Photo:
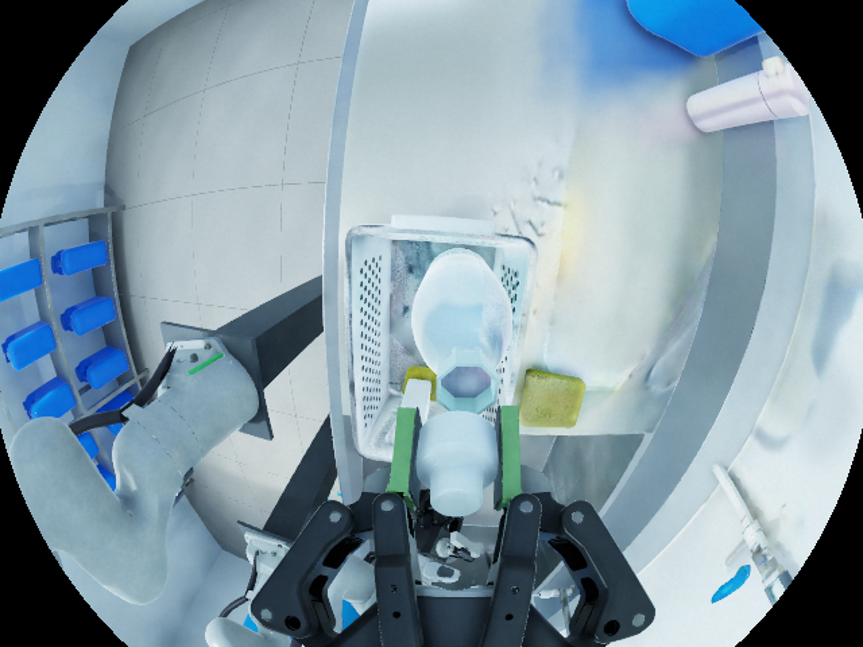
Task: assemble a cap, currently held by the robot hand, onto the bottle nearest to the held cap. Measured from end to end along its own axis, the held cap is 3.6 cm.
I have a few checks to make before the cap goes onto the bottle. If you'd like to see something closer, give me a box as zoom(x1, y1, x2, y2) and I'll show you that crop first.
zoom(340, 270, 600, 530)
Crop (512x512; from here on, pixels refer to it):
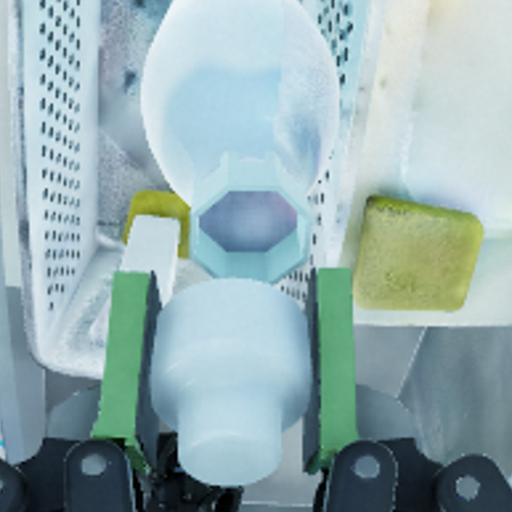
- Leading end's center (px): [231, 333]
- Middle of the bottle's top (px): [250, 239]
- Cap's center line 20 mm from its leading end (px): [230, 399]
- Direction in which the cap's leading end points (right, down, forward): [0.07, -0.38, 0.92]
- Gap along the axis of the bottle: 10 mm
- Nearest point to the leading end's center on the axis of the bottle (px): [252, 264]
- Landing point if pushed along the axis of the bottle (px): [231, 305]

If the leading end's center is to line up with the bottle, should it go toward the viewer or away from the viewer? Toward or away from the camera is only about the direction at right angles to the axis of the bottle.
Toward

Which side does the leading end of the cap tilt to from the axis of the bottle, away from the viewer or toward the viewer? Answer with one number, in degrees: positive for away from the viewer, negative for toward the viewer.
-3

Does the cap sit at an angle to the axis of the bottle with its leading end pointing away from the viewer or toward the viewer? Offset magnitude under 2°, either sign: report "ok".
Toward
